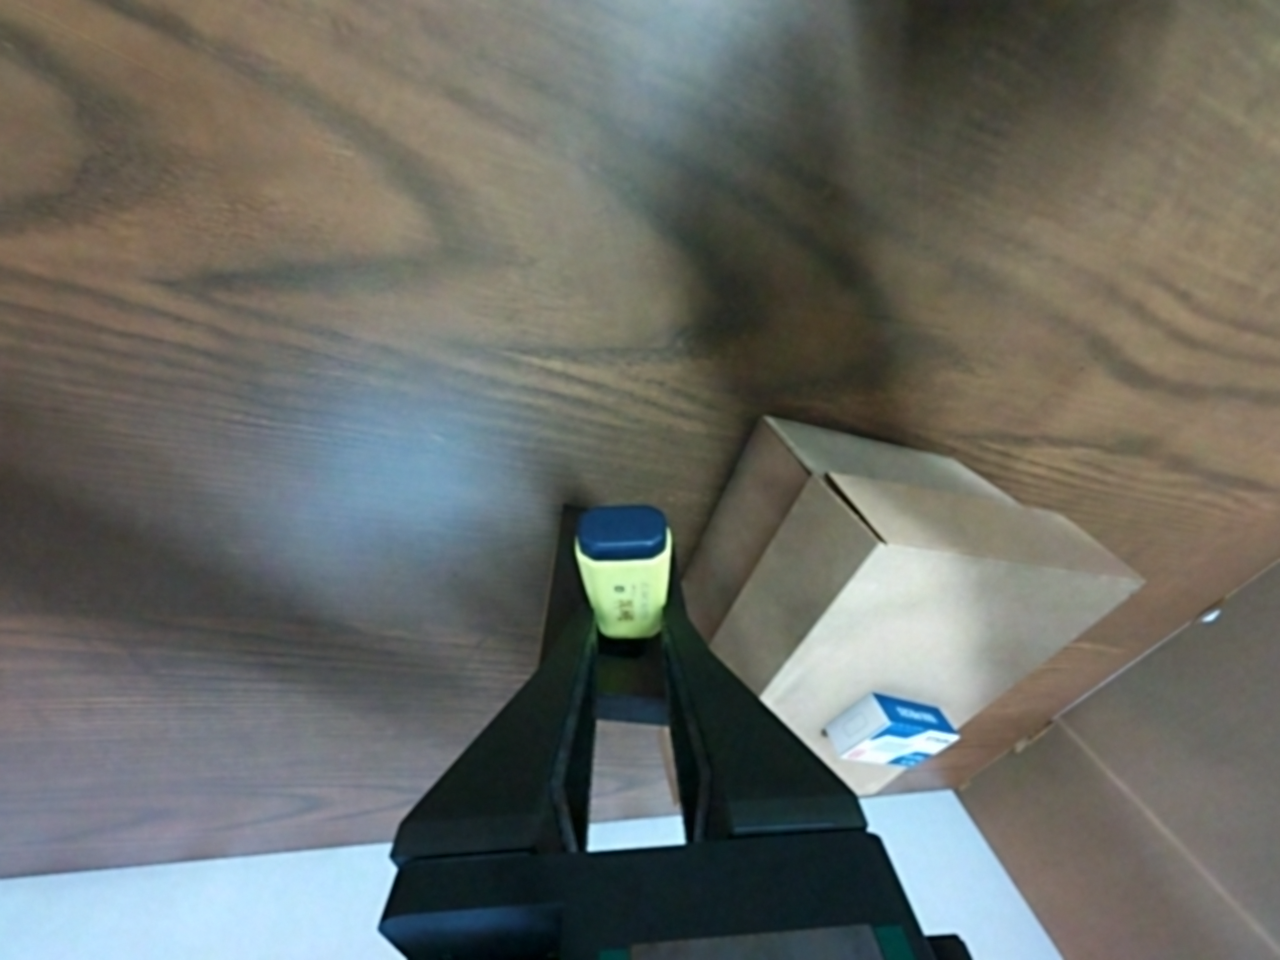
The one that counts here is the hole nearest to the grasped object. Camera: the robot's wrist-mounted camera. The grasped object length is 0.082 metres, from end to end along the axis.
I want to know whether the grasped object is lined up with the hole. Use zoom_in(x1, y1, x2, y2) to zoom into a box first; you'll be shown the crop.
zoom_in(510, 410, 790, 690)
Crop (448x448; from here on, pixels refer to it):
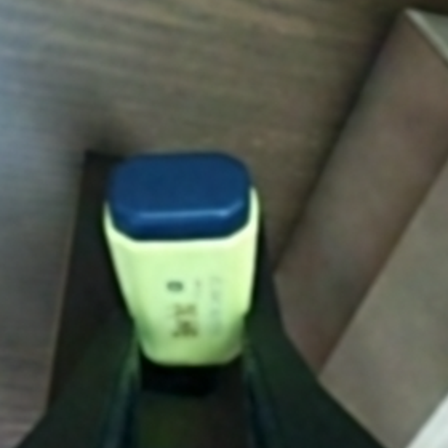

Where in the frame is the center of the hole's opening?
(167, 365)

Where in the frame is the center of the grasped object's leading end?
(192, 335)

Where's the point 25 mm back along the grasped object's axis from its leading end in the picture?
(190, 305)

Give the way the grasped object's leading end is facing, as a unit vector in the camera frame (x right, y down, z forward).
[0.00, 0.53, 0.85]

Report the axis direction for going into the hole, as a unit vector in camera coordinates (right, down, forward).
[-0.29, 0.81, 0.50]

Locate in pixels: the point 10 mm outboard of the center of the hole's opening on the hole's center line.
(178, 339)

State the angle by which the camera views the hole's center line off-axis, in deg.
39

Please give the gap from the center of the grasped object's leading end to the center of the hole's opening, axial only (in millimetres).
11

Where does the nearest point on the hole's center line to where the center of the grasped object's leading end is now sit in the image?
(179, 337)

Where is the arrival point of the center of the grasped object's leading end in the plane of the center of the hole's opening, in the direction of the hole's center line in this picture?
(180, 363)

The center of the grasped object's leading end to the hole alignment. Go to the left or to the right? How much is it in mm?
3 mm left

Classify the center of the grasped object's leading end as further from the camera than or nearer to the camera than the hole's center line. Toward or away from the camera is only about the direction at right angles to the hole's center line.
further

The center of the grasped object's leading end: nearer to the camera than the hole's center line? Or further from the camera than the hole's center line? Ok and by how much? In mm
2 mm further

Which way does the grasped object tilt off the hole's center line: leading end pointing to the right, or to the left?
right

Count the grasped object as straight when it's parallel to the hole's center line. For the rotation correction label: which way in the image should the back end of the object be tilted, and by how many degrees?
Right, 7°

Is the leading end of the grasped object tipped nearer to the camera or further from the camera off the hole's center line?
further

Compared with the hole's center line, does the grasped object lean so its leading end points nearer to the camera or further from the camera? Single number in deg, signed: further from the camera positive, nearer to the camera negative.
+30
